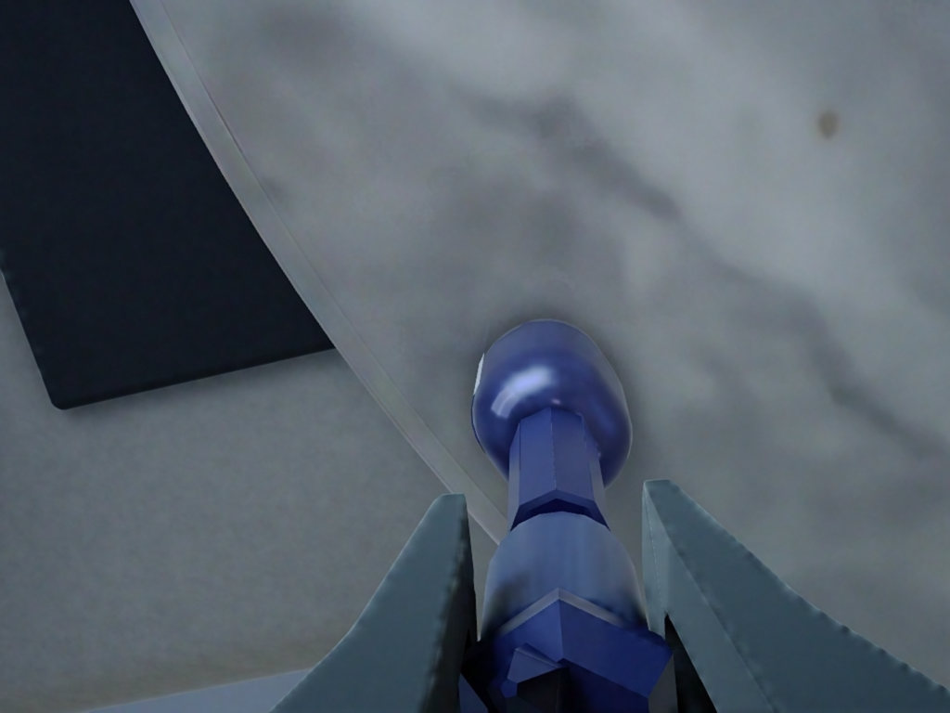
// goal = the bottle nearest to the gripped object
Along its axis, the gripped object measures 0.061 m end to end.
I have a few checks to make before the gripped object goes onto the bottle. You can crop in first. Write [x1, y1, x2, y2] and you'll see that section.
[350, 293, 770, 713]
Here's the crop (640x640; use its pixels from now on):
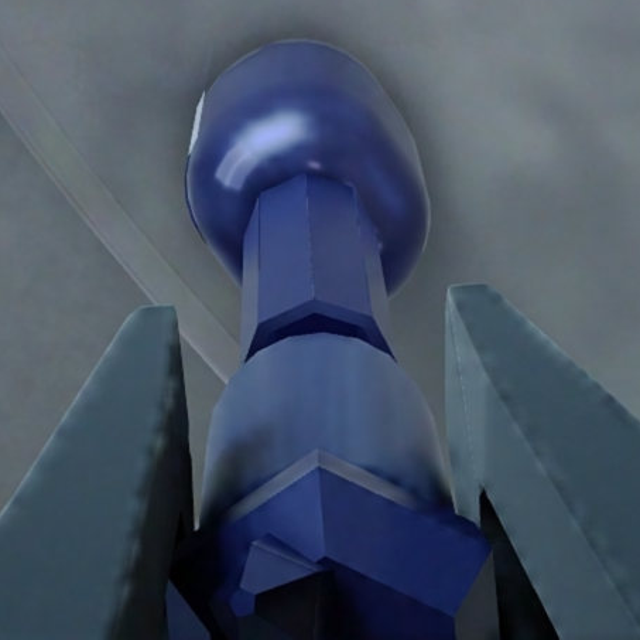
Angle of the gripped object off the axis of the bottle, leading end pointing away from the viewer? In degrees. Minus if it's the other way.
14
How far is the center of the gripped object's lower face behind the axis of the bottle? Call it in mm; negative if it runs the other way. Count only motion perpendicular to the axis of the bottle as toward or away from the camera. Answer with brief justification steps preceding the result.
Leading end at [321, 443], bottle at [318, 371]
Gap along the axis ≈ 15.4 mm
Pushed straight on, it lands at [318, 367]
Its miss has a component of 4.8 px toward the viewer
Scale that way ≈ 9.06 px/mm
Offset = 4.8 / 9.06 = 0.5 mm
Answer: -0.5
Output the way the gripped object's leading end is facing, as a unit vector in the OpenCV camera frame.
[0.07, -0.04, 1.00]
